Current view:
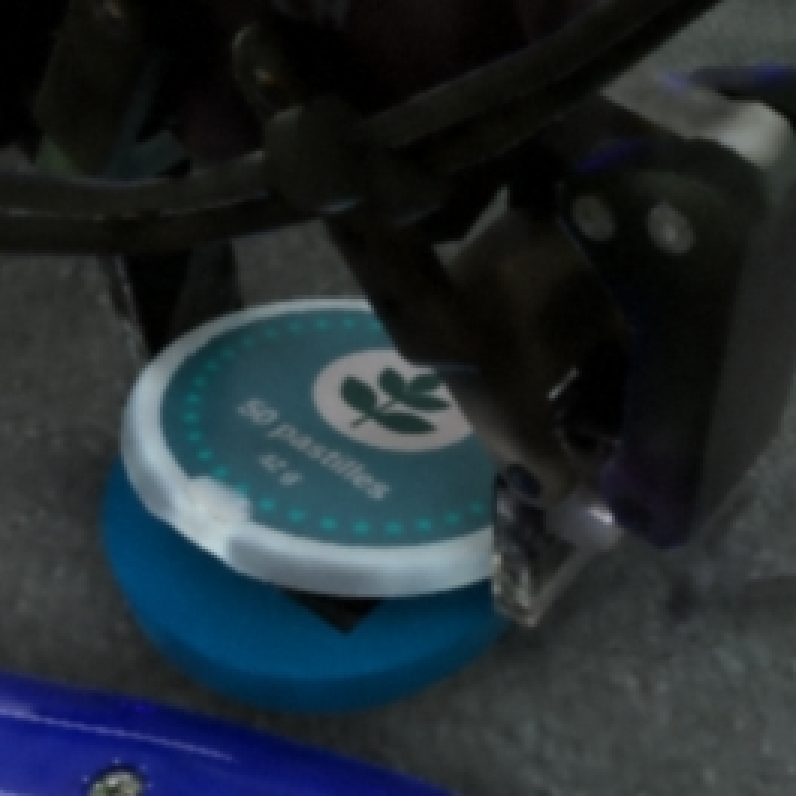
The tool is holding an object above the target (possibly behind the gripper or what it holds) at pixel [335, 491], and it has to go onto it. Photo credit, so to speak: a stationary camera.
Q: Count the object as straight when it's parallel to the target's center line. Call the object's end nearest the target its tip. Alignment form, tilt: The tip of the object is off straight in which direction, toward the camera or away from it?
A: The tip is off straight by 10° toward the camera.
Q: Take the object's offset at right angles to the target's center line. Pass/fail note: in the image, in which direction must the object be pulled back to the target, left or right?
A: Left
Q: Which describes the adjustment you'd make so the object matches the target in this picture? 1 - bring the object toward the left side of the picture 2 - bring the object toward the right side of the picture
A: 1
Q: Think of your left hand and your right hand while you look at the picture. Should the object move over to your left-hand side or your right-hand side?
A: It should move over to the left-hand side.
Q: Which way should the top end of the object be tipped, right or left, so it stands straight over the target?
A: It should be tipped left.
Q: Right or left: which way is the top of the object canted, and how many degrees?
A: Right, 7 degrees
